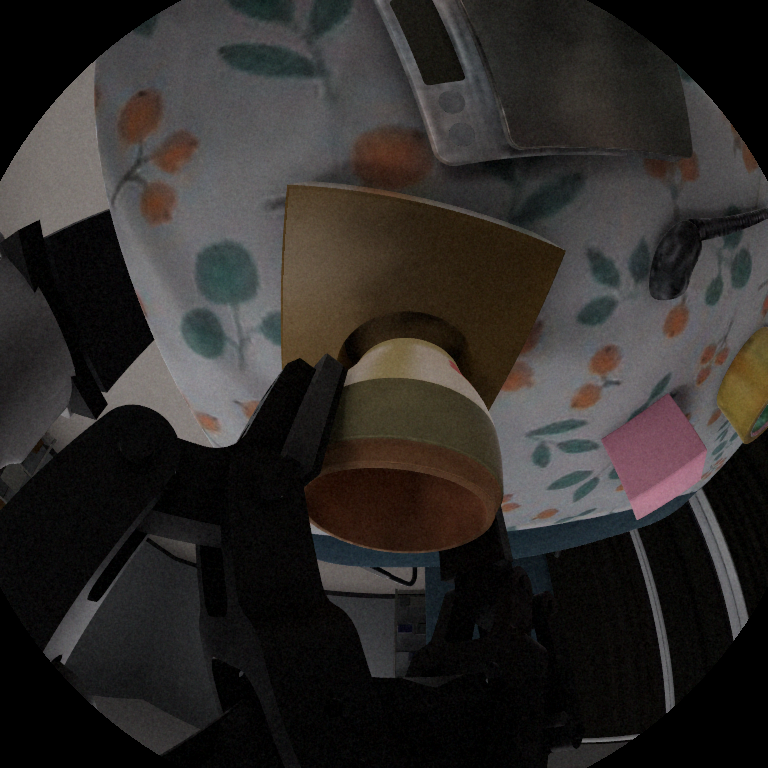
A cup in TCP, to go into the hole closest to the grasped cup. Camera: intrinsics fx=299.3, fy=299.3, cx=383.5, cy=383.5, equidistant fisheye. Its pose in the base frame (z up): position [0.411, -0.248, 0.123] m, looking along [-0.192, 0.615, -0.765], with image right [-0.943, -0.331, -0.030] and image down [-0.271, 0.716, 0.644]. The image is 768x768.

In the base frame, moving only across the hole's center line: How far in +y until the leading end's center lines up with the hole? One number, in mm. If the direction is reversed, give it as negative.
1.4
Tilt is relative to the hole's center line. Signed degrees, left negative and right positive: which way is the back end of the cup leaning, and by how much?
-5°
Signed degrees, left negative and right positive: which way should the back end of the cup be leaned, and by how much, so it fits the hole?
+5°
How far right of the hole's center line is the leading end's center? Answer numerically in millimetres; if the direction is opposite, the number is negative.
0.5
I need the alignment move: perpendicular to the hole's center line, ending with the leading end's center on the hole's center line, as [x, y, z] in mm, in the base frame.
[0.0, 1.4, 0.0]
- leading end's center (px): [407, 383]
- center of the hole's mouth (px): [405, 374]
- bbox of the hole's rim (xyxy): [336, 311, 474, 421]
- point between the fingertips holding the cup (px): [399, 444]
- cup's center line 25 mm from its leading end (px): [402, 432]
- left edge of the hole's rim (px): [337, 377]
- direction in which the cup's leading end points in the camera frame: [0.12, -0.62, 0.77]
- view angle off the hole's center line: 38 deg
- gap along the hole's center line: 7.0 mm
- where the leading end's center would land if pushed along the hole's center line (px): [407, 371]
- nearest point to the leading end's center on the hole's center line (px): [406, 385]
